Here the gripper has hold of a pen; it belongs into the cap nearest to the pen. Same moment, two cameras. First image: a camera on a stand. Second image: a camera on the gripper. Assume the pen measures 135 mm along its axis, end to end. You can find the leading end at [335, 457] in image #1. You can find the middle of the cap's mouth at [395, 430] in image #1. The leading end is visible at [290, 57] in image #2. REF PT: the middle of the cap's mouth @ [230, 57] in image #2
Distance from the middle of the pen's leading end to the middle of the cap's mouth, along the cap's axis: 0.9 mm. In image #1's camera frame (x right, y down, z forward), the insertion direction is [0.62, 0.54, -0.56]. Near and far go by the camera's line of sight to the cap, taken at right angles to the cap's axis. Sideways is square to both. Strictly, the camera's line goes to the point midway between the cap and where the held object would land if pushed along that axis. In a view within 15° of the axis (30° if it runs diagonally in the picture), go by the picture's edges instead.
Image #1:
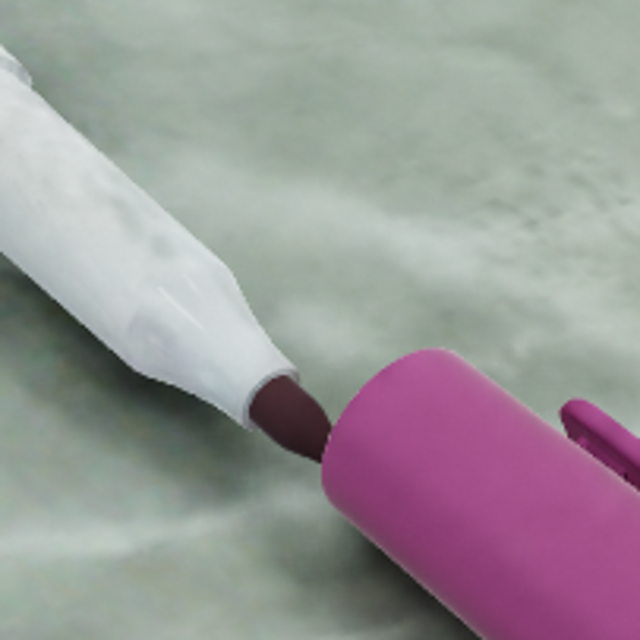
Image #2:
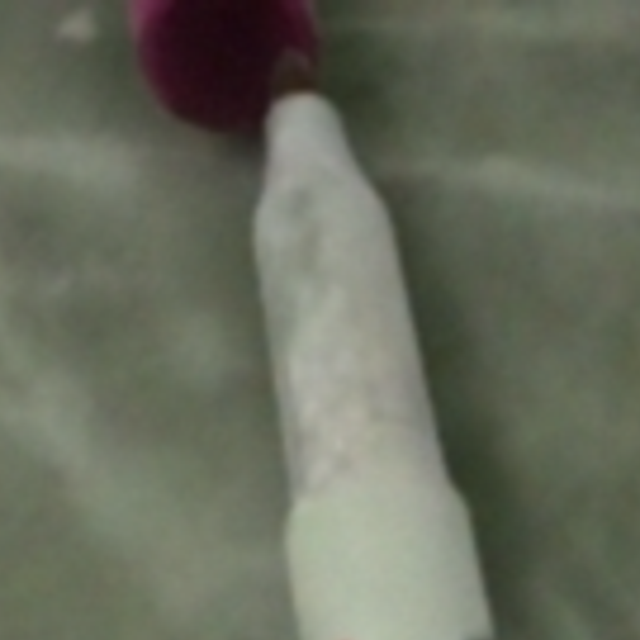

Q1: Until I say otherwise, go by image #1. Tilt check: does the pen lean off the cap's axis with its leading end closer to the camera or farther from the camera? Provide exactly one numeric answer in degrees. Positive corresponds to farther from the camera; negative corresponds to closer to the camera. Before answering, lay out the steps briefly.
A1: Leading end at [335, 457]
20 mm back along its center line: [117, 261]
If it were straight, that would be at [115, 272]
The difference has a component of 5.2 px closer to the camera
At about 10.75 px/mm, that's 5.2 / 10.75 = 0.5 mm
Its rear end leans asin(0.5 / 20) = 1° that way, so its leading end points farther from the camera
Answer: 1

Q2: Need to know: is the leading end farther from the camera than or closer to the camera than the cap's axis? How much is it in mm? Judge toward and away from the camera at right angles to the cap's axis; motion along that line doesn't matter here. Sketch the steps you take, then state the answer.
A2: Image #1: leading end at [335, 457], cap at [395, 430]
Image #2: leading end at [290, 57], cap at [230, 57]
Let g be the gap along the axis, d the offset away from image #1's camera, and s the offset downward in image #1
s ≈ 3.2 mm
In image #1 it looks 1.6 mm out along the axis: 0.84 g - 0.55 d + 0.01 s = 1.6
In image #2 it looks 0.4 mm out along the axis: 0.64 g + 0.71 d + 0.29 s = 0.4
Solving: g = 0.9 mm, d = -1.5 mm
Answer: closer, 1.5 mm

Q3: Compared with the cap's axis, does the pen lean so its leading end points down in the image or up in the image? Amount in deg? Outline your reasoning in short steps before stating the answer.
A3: Leading end at [335, 457]
20 mm back along its center line: [117, 261]
If it were straight, that would be at [115, 272]
The difference has a component of 9.6 px up in the image
At about 17.29 px/mm, that's 9.6 / 17.29 = 0.6 mm
Its rear end leans asin(0.6 / 20) = 2° that way, so its leading end points down in the image
Answer: down, 2 degrees
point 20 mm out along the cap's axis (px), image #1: [172, 247]
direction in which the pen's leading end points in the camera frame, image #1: [0.61, 0.57, -0.54]
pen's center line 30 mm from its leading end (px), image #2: [363, 454]
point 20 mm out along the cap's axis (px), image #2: [281, 321]
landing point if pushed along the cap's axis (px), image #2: [288, 46]
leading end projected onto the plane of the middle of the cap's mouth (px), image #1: [345, 465]

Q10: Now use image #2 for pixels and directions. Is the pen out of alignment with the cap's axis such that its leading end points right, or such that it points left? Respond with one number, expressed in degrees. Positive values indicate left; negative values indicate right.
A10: -1

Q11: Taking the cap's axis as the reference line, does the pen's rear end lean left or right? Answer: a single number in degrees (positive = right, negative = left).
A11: -1
